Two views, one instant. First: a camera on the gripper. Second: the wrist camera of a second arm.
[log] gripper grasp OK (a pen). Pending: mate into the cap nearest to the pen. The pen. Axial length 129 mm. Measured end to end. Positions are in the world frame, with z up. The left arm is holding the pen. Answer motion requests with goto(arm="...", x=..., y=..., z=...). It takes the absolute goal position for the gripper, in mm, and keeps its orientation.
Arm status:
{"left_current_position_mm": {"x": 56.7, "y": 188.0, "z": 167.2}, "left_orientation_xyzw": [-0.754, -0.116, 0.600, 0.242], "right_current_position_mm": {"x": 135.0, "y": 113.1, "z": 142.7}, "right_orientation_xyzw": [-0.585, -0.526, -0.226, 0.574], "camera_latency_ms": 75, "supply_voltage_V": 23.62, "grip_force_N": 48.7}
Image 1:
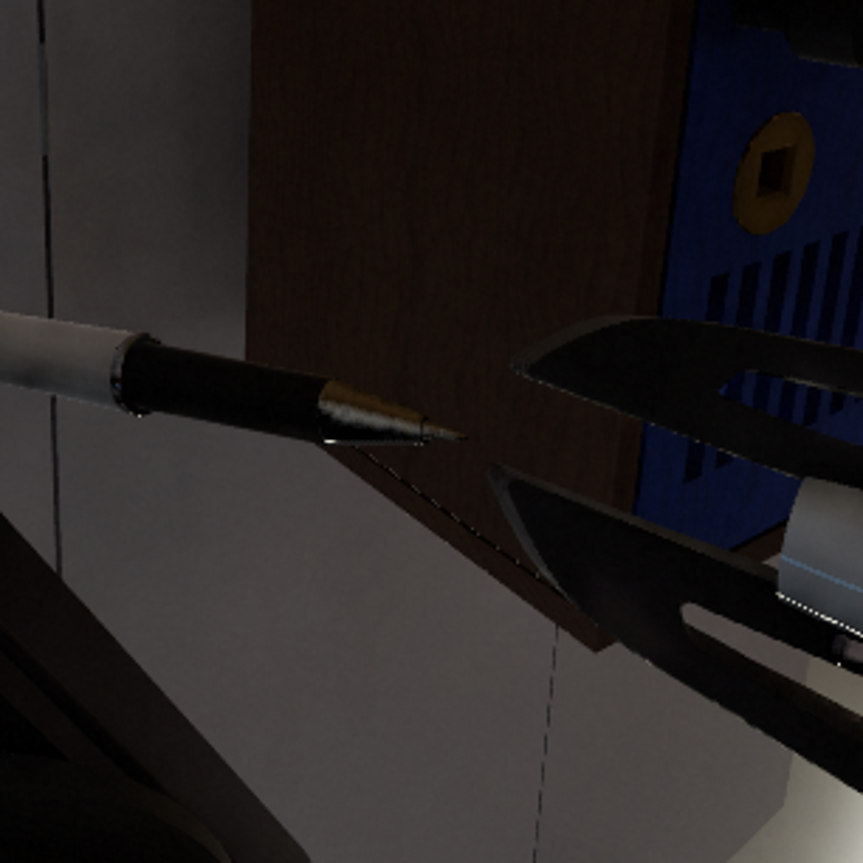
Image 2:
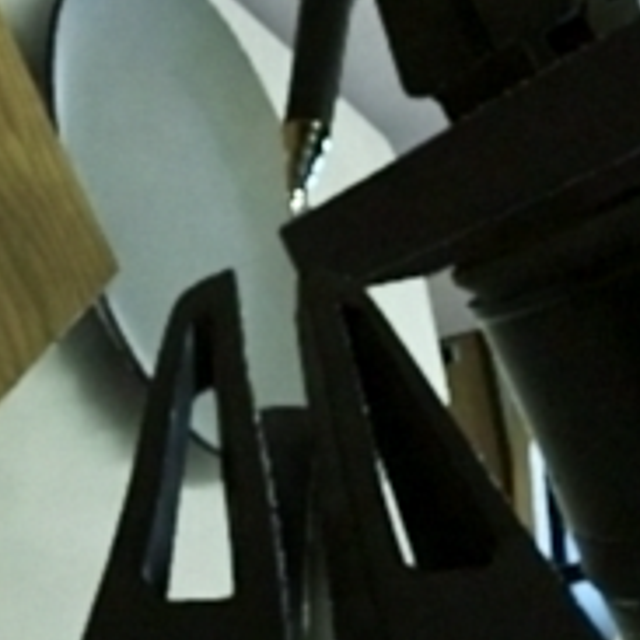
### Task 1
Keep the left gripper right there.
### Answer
goto(arm="left", x=56.7, y=188.0, z=167.2)

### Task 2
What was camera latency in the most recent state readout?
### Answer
75 ms
